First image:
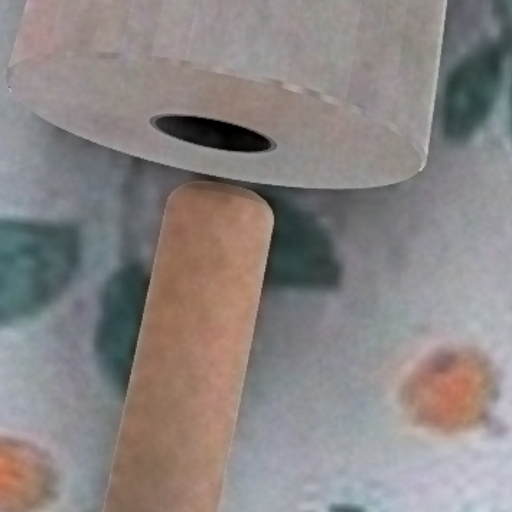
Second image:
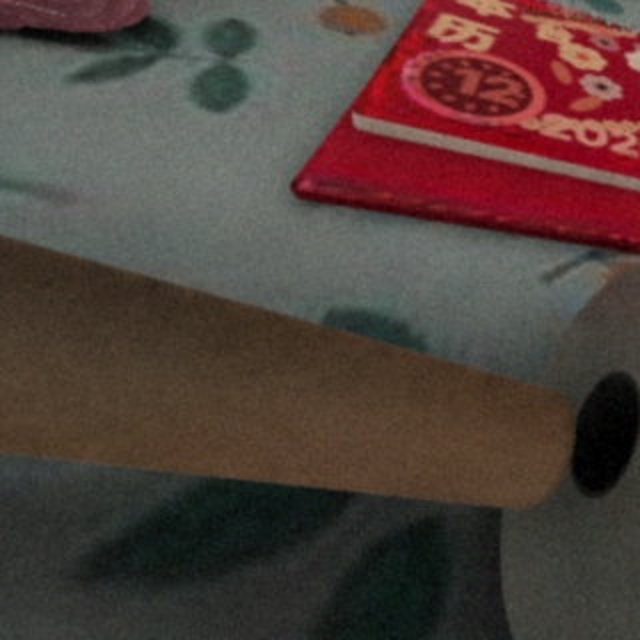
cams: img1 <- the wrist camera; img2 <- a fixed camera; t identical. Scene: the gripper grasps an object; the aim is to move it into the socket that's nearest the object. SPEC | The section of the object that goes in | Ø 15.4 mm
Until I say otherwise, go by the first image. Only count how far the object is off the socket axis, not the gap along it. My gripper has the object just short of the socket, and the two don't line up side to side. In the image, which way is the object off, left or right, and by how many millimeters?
Right, 3.2 mm
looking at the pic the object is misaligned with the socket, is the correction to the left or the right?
to the left
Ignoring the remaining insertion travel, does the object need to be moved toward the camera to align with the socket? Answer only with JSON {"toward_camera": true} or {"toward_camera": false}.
{"toward_camera": true}
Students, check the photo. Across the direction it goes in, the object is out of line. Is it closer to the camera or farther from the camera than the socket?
Farther
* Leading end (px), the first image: (225, 183)
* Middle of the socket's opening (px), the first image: (212, 134)
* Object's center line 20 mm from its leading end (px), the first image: (198, 321)
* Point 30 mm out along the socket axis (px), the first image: (169, 342)
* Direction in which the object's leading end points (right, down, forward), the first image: [0.19, -0.92, 0.34]
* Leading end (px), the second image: (560, 450)
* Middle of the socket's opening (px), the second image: (604, 430)
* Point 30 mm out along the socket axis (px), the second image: (410, 381)
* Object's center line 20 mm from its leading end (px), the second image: (424, 423)
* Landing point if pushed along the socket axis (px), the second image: (593, 457)
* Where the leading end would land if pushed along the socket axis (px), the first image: (233, 143)
